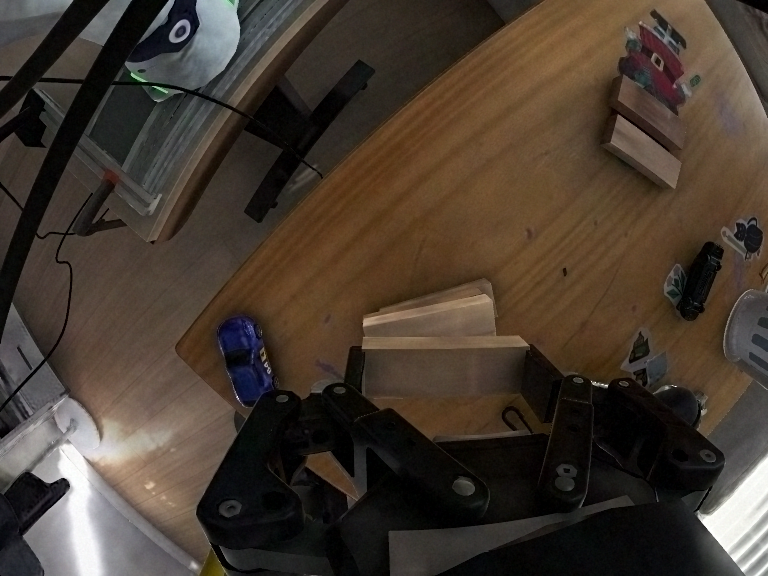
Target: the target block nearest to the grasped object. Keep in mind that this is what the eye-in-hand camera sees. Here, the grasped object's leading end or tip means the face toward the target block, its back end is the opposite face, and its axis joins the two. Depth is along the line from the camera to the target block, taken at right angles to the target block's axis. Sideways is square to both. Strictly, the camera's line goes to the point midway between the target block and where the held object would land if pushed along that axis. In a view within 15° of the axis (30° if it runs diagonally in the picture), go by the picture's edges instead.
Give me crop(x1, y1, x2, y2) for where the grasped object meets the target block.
crop(260, 160, 550, 450)
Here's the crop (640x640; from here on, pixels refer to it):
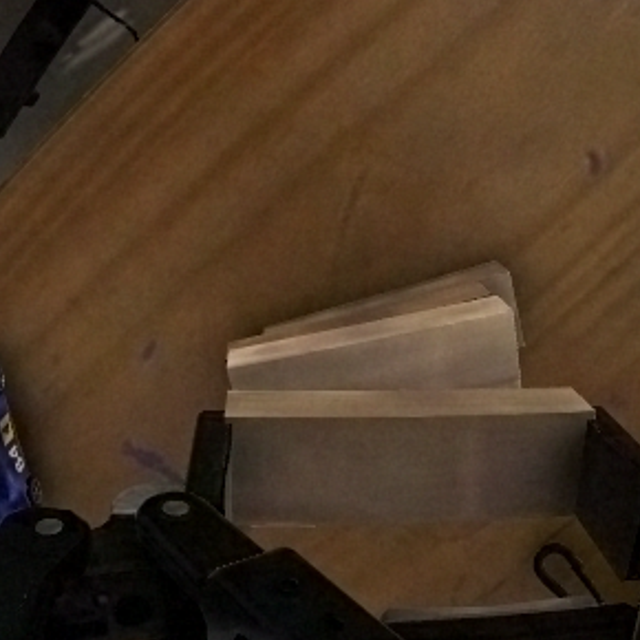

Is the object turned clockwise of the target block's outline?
Yes.

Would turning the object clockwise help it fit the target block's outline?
No.
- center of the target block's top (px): (379, 383)
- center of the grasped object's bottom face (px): (402, 442)
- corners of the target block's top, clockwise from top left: (224, 367), (514, 308), (523, 396), (245, 454)
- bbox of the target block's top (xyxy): [224, 308, 523, 454]
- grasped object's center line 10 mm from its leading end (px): (410, 462)
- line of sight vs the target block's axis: 23°
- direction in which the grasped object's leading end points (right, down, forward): [-0.01, -0.22, 0.98]
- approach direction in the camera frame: [-0.01, -0.25, 0.97]
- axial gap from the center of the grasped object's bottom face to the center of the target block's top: 35 mm
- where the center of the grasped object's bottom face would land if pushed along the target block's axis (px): (379, 382)
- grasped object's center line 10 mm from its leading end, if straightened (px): (410, 463)
